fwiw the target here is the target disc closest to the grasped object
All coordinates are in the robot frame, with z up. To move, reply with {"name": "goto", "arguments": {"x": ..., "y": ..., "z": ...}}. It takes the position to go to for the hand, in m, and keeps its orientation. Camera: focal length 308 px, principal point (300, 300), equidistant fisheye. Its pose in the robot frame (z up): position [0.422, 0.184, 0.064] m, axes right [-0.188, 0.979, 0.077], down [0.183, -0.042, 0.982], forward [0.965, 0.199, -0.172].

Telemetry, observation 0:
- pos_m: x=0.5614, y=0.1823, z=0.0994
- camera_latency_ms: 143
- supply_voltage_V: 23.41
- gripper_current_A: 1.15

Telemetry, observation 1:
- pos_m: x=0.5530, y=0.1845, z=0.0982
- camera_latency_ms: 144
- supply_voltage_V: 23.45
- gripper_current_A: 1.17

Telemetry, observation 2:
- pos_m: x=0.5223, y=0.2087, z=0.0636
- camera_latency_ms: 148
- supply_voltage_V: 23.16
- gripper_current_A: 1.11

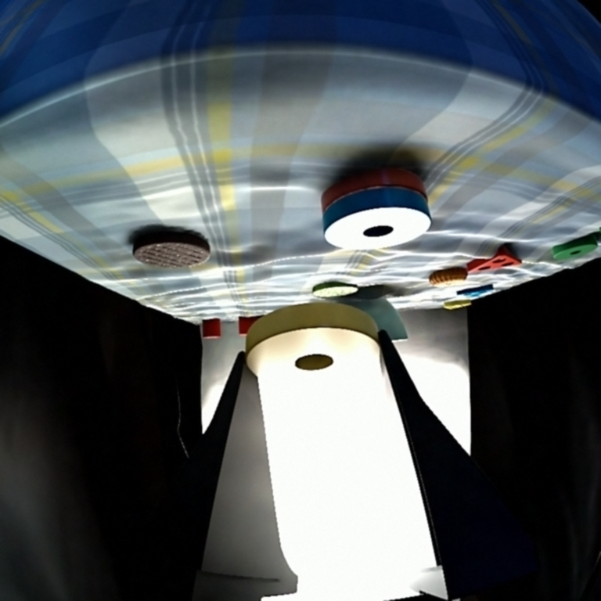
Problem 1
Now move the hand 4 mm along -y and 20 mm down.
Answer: {"name": "goto", "arguments": {"x": 0.5223, "y": 0.2047, "z": 0.0436}}
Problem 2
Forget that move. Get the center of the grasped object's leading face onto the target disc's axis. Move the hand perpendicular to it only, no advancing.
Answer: {"name": "goto", "arguments": {"x": 0.5256, "y": 0.2411, "z": 0.0636}}
